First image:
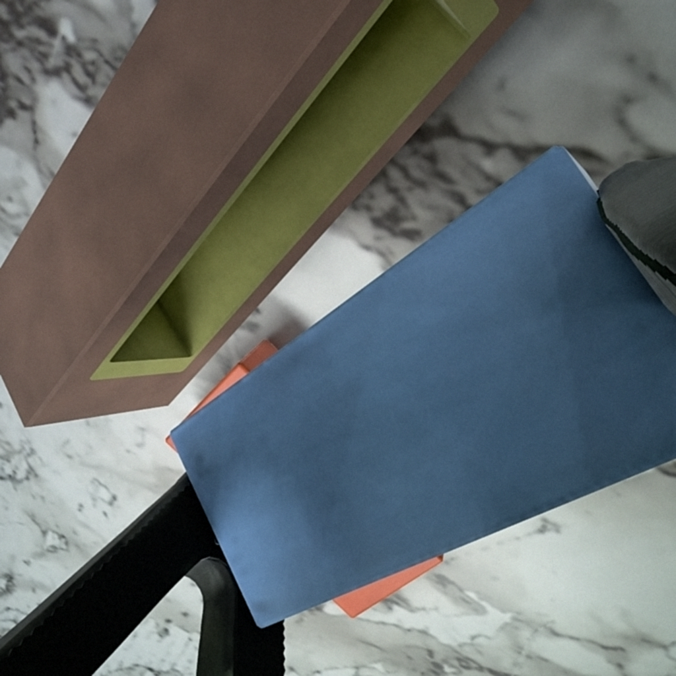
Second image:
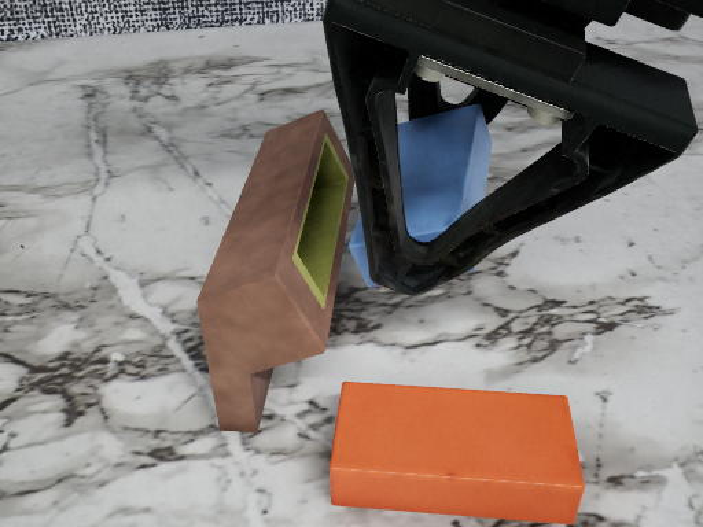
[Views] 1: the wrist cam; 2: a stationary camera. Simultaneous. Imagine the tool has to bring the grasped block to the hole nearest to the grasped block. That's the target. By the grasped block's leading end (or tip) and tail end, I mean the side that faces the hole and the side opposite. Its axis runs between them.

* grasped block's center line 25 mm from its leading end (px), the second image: [465, 182]
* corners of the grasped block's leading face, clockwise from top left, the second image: [390, 124], [406, 163], [367, 289], [346, 246]
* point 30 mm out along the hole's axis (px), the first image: [411, 400]

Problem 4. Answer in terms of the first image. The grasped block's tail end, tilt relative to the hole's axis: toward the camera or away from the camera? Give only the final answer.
away

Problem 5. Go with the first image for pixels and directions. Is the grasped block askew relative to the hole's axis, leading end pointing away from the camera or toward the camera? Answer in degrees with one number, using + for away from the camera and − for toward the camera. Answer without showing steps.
-7
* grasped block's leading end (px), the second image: [380, 199]
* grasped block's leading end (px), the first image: [350, 315]
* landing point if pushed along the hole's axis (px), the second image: [327, 217]

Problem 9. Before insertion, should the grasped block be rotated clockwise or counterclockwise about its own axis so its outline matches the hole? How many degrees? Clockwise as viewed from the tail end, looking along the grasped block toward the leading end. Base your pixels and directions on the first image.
clockwise, 1°

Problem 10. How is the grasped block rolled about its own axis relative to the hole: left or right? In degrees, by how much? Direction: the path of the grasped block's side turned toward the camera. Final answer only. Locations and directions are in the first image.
left, 1°

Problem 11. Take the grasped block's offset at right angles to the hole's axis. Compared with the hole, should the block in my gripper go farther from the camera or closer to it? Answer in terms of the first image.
It should go closer to the camera.
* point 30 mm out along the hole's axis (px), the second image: [421, 177]

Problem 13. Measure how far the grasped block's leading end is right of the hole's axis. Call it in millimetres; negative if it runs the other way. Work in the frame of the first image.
0

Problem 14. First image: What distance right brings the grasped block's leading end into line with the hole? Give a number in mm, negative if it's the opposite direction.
0
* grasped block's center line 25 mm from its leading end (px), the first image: [454, 501]
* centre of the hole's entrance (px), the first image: [274, 213]
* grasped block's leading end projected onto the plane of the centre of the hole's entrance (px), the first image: [280, 219]
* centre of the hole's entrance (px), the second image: [324, 211]
